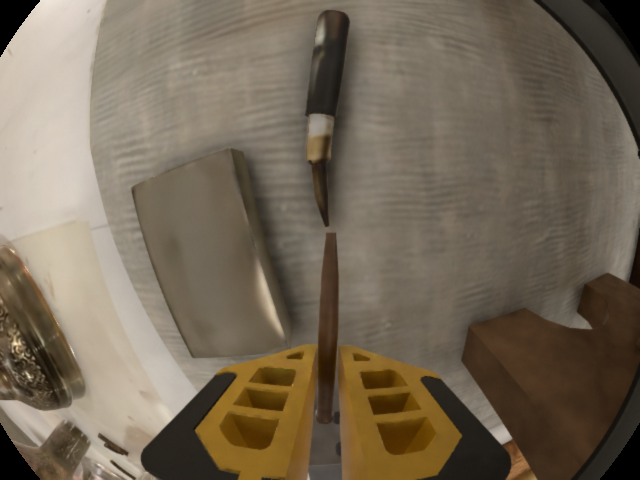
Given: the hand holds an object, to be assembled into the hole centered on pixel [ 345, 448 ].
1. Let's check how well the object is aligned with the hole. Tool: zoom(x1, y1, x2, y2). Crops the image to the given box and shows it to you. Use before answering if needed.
zoom(260, 330, 390, 460)
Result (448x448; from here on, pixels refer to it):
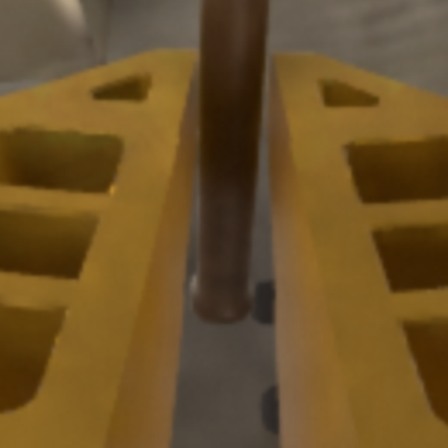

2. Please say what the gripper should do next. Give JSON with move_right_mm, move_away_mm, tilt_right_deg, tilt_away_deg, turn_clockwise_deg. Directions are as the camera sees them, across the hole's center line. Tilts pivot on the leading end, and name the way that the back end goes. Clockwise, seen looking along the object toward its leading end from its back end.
{"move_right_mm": 9.8, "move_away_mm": -1.0, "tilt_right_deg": -4, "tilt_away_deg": 0, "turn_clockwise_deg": 0}

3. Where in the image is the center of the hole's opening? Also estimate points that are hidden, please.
[293, 408]

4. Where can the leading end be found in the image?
[221, 303]

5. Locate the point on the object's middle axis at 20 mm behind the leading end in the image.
[226, 211]

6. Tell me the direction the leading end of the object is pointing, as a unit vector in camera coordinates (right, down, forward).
[-0.01, 0.96, 0.26]

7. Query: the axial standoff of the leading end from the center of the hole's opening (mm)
30

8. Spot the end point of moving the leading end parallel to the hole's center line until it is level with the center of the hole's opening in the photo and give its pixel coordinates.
[229, 405]

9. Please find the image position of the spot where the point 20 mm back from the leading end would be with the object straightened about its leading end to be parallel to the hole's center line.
[215, 210]
